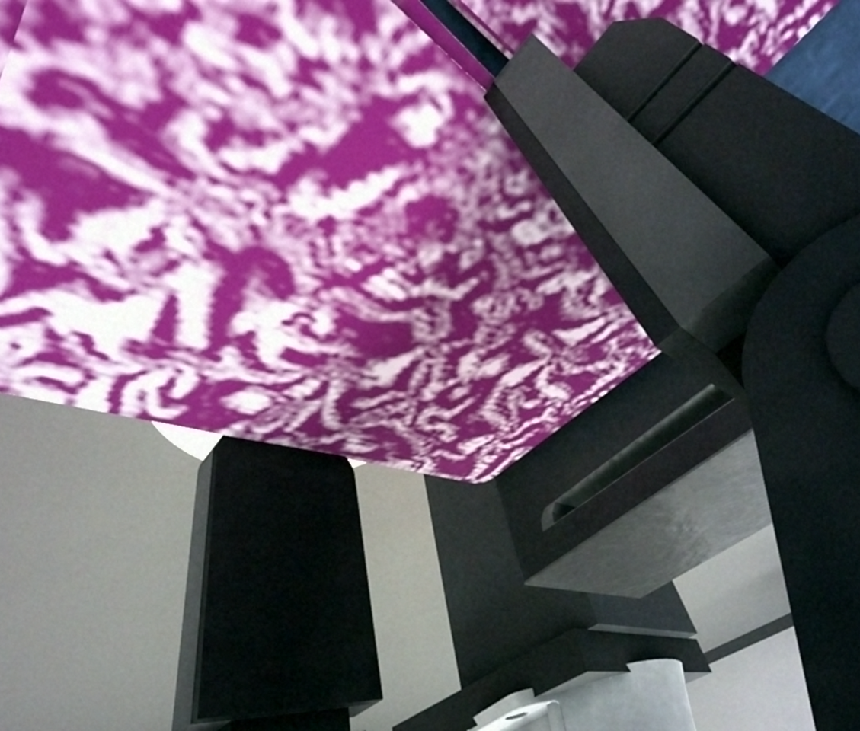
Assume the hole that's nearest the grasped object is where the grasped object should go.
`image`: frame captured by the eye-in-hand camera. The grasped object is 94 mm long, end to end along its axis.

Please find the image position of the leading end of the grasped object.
[591, 397]

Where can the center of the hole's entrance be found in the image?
[666, 432]

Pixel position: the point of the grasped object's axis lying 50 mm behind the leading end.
[372, 309]

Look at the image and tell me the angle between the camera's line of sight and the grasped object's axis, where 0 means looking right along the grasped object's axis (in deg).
36 deg

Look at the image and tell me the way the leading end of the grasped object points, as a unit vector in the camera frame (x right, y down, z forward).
[0.70, 0.26, 0.66]

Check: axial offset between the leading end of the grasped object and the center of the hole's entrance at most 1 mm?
No

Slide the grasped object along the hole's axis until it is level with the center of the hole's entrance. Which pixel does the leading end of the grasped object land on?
[619, 410]

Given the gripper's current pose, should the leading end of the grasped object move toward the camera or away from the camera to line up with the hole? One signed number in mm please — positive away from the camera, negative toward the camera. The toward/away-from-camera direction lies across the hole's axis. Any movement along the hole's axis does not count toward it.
-12

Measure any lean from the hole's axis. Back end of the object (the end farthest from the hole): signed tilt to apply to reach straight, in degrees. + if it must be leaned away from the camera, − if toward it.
6°

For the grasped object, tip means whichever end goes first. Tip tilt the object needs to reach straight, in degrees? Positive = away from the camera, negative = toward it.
-6°

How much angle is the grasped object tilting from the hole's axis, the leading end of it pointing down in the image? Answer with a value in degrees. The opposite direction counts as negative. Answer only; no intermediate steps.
-2

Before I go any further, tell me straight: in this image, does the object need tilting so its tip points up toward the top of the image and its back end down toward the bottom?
No
